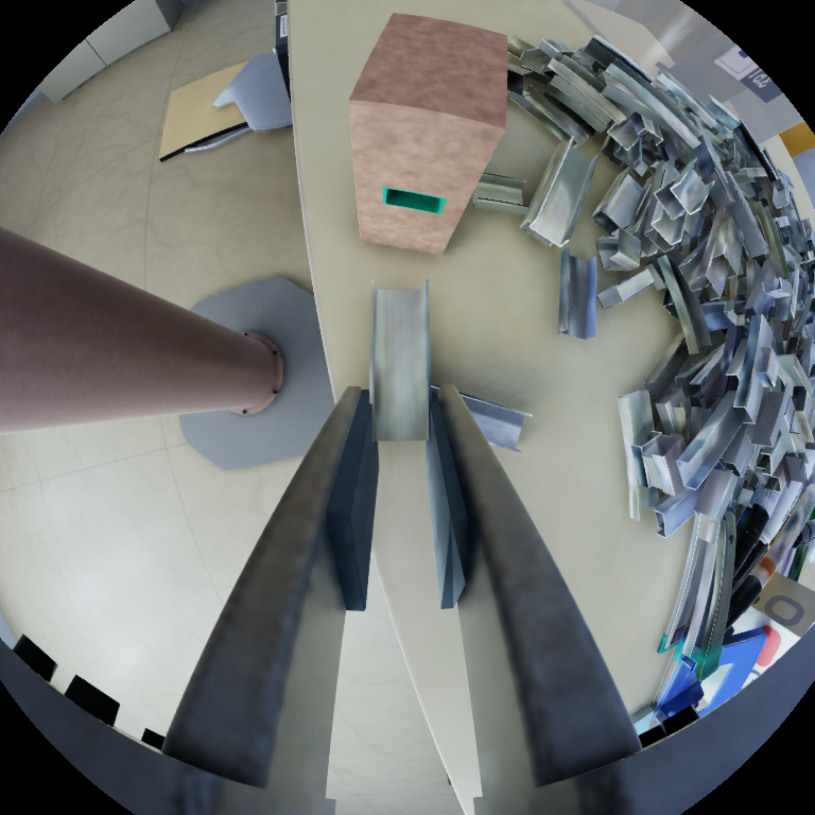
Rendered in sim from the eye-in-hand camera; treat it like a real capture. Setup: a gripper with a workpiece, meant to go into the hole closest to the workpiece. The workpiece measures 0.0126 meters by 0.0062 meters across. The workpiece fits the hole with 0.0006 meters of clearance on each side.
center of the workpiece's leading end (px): (399, 285)
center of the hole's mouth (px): (413, 200)
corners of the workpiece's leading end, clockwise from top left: (371, 279), (428, 279), (426, 290), (373, 291)
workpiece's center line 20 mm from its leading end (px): (400, 370)
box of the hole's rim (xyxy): [385, 188, 443, 213]
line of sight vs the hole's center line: 57 degrees
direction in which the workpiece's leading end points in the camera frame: [-0.01, -1.00, 0.08]
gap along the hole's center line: 24 mm
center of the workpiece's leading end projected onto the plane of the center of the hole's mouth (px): (416, 200)
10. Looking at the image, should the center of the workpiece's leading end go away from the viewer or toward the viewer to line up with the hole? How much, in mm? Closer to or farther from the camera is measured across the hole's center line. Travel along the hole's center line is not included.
0 mm
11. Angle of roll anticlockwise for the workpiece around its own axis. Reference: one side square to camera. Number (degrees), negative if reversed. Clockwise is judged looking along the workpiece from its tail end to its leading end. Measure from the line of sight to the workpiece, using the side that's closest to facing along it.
0
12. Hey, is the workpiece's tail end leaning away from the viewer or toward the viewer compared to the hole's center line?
toward
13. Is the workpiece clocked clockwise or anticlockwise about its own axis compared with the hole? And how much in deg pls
4 degrees anticlockwise
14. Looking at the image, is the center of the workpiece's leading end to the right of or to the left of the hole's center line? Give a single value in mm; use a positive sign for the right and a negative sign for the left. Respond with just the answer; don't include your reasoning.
+1
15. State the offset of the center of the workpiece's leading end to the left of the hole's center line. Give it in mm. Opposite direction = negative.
-1
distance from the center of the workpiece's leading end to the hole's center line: 1 mm
